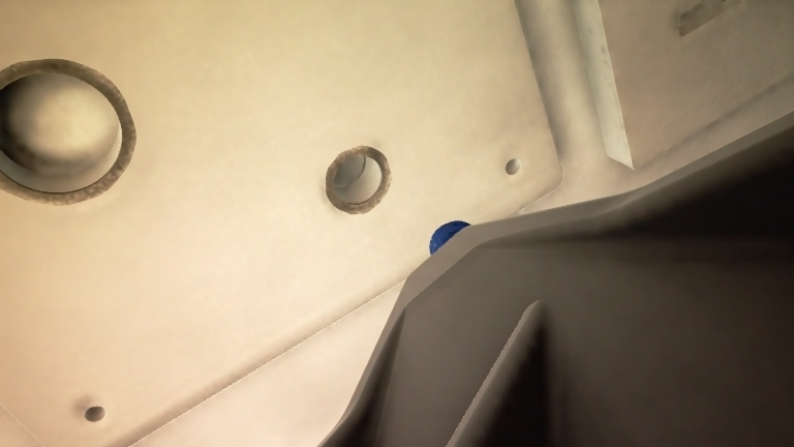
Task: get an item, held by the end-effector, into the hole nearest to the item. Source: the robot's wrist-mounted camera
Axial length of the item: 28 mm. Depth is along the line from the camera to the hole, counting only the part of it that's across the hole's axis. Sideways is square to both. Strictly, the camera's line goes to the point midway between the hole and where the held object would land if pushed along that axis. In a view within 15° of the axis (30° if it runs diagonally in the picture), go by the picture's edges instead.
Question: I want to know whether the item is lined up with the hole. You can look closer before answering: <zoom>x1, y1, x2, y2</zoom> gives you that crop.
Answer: <zoom>300, 70, 530, 300</zoom>
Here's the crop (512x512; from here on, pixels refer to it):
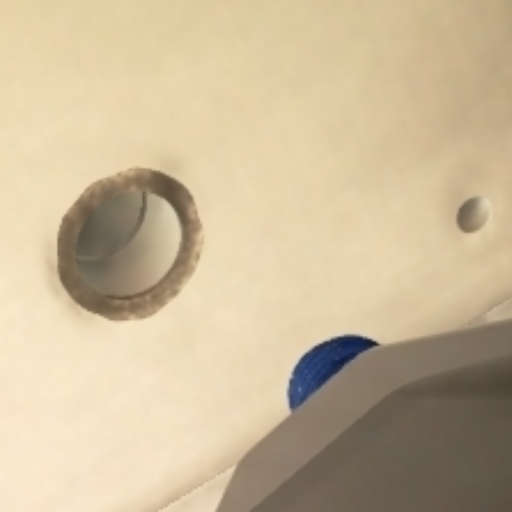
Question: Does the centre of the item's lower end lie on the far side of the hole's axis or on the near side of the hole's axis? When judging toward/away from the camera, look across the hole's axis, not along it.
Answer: Far side
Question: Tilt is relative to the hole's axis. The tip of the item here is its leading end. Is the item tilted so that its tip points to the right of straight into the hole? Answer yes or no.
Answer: yes
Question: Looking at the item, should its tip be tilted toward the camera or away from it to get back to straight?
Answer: toward
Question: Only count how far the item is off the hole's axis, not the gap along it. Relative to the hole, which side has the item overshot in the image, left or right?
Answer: Right
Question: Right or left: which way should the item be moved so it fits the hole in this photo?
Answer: left
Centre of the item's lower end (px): (344, 388)
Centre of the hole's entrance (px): (130, 246)
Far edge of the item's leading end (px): (381, 428)
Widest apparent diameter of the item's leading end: 119 px
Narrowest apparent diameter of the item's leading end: 108 px
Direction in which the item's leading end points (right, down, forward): [-0.12, -0.29, 0.95]
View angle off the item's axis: 22.2 deg
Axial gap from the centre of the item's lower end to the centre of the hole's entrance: 26.4 mm
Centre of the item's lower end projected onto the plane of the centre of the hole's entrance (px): (198, 247)
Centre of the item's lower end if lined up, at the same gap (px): (265, 389)
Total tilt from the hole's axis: 18.3 deg
